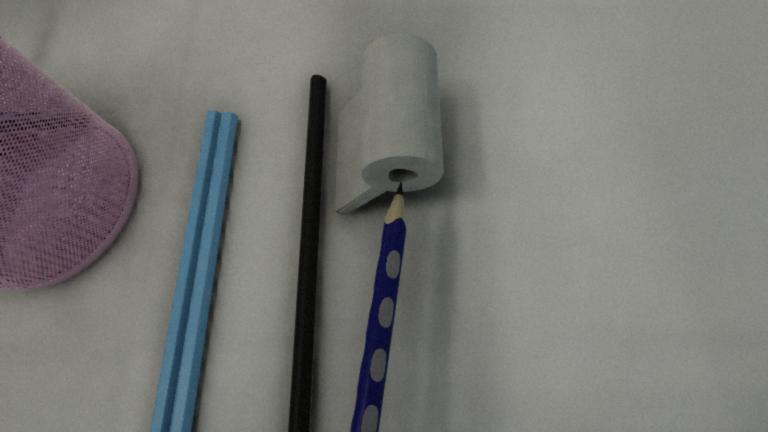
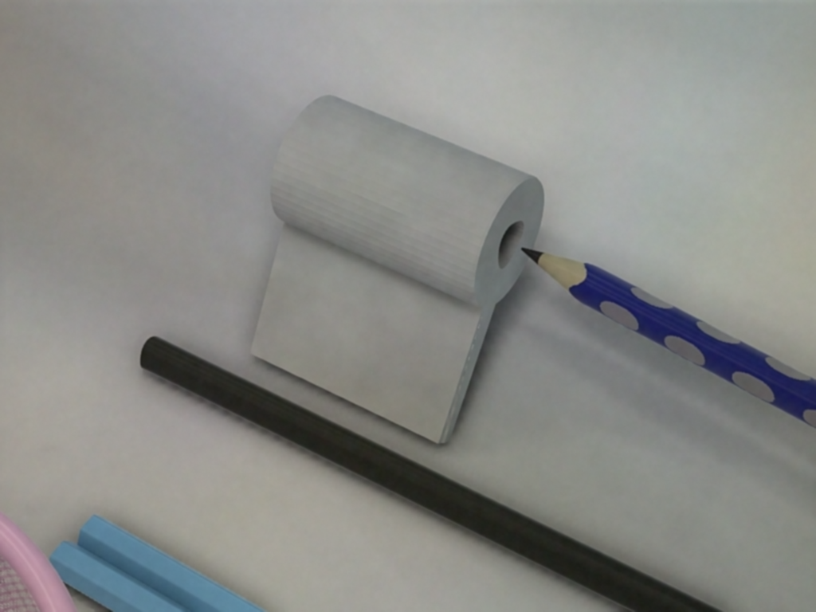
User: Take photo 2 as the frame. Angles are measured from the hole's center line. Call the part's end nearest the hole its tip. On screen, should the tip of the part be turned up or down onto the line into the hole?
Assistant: down
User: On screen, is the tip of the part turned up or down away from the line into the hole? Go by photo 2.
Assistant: up
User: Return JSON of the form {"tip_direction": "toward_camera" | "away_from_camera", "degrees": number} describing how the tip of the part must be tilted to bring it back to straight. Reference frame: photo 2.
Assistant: {"tip_direction": "toward_camera", "degrees": 8}
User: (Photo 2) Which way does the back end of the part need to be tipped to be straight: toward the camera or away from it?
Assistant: The back end needs to be tipped away from the camera.
